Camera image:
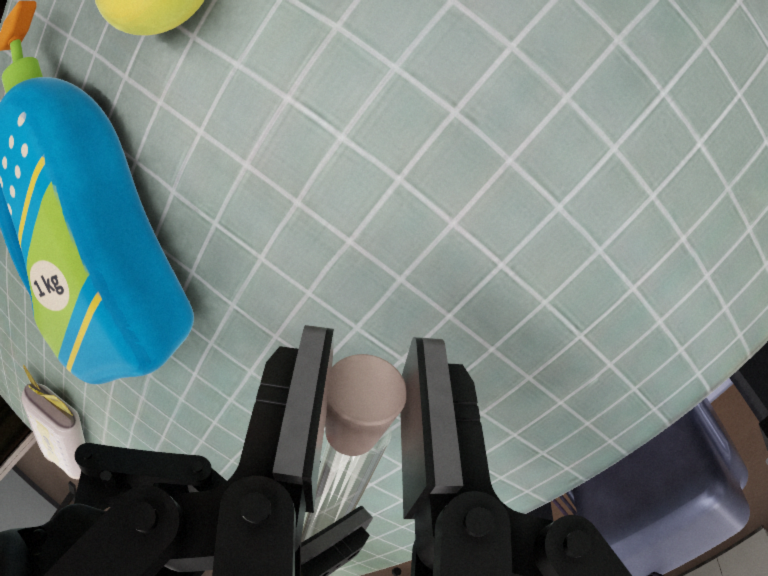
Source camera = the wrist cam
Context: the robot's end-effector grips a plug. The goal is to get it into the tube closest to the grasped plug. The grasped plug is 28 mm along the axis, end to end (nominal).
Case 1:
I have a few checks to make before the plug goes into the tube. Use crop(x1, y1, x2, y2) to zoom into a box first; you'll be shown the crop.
crop(250, 310, 460, 520)
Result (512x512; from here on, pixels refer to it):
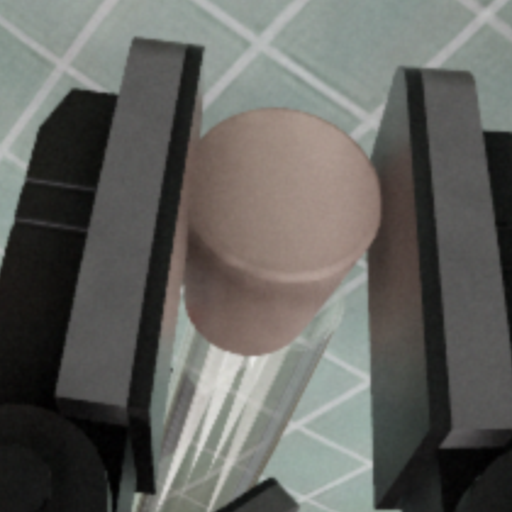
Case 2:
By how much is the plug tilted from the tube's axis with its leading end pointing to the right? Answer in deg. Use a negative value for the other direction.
0
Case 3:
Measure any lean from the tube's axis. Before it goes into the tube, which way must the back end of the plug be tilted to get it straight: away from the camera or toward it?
The back end must be tilted 14° away from the camera.
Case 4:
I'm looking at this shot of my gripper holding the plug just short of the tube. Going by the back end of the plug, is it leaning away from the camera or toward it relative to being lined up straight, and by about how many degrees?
Toward the camera, 14°
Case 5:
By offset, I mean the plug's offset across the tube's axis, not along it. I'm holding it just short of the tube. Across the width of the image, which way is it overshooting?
To the left.
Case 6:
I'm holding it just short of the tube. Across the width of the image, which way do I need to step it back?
To the right.
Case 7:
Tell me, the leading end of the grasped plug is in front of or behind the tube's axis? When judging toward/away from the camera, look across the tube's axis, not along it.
In front
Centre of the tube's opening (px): (275, 286)
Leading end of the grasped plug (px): (247, 298)
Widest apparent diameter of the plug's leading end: 130 px
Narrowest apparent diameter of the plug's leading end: 115 px
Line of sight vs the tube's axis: 40°
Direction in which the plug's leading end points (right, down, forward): [-0.20, 0.69, 0.69]
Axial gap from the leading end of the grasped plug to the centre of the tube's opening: 4.8 mm
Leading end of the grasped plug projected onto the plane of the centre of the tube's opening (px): (239, 320)
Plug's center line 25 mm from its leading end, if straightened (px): (299, 155)
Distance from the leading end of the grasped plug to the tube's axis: 7.9 mm
